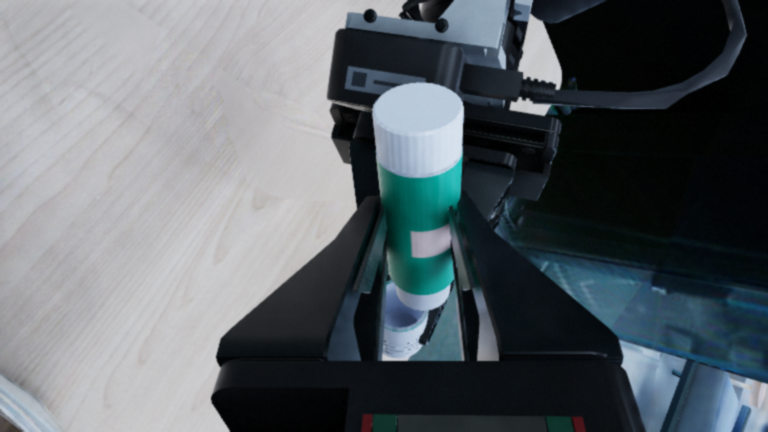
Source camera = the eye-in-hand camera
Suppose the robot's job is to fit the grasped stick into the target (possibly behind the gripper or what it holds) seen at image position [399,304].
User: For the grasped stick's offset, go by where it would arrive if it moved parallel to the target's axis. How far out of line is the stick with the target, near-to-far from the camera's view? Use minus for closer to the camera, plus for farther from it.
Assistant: -6.0 mm

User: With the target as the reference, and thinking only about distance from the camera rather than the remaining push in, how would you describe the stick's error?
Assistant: Closer to the camera than the target

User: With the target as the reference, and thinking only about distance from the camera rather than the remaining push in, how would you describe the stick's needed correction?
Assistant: Further from the camera

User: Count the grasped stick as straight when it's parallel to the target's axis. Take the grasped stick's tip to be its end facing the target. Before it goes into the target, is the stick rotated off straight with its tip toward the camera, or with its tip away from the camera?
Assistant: It's rotated with its tip toward the camera.

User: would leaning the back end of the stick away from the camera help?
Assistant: no

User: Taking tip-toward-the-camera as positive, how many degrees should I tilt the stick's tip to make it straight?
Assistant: -6 degrees

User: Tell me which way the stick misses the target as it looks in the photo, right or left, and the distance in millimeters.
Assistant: Right, 8.8 millimeters

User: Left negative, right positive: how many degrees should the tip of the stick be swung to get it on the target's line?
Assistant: -4°
